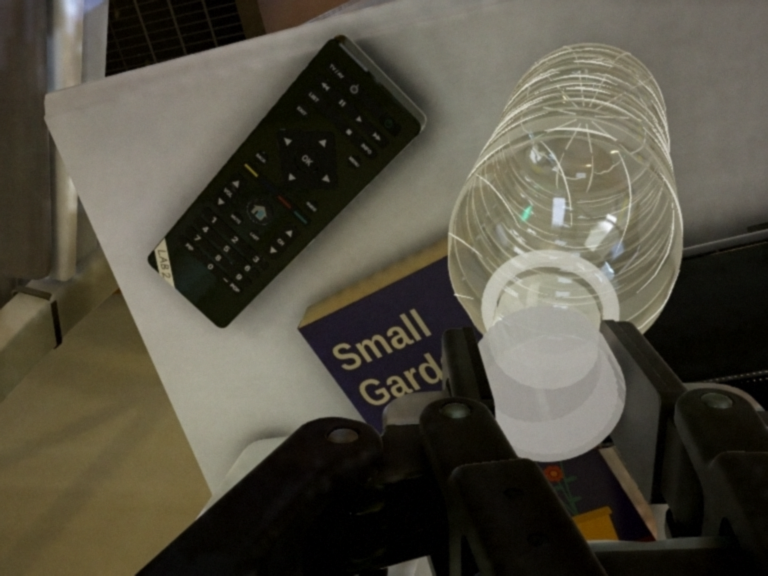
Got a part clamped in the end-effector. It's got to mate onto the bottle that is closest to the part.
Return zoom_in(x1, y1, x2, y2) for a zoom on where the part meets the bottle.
zoom_in(460, 210, 680, 430)
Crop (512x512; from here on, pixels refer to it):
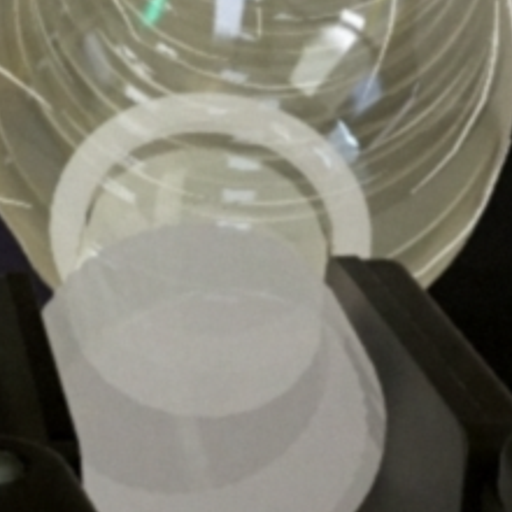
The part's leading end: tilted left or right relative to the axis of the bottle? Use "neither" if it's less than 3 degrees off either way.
Left
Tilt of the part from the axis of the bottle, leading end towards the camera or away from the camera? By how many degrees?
Away, 8 degrees
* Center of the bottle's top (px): [193, 312]
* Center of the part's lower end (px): [186, 370]
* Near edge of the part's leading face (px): [207, 220]
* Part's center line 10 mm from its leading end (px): [207, 425]
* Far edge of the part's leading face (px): [166, 510]
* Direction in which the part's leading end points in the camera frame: [0.00, -0.37, 0.93]
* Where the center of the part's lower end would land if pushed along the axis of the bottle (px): [197, 309]
